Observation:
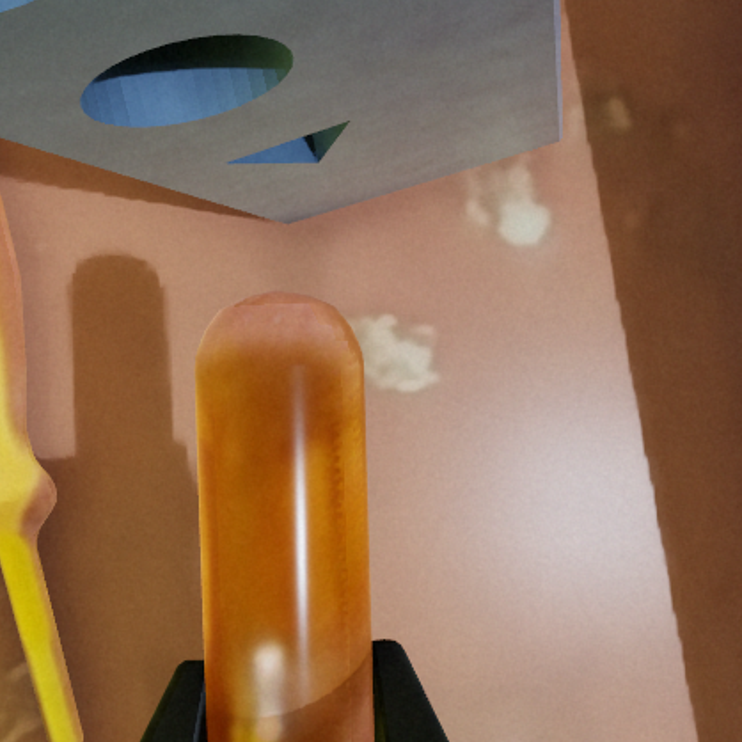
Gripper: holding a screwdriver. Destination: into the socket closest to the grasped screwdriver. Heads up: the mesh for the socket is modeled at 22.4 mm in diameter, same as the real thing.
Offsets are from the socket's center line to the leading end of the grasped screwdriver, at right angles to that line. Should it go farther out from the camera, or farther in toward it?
Farther in toward the camera, 2.8 mm.
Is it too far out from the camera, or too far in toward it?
Too far out from the camera, 2.8 mm.
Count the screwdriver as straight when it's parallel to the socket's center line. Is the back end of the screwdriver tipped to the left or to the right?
left
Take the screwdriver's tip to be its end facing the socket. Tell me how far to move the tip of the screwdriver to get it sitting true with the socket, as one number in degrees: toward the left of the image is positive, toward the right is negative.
11°
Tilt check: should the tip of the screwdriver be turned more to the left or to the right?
left
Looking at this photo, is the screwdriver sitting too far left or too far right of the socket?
It's sitting too far right.
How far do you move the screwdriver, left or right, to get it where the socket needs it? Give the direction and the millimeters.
4.2 mm left
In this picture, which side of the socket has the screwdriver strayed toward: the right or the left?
It has strayed toward the right.
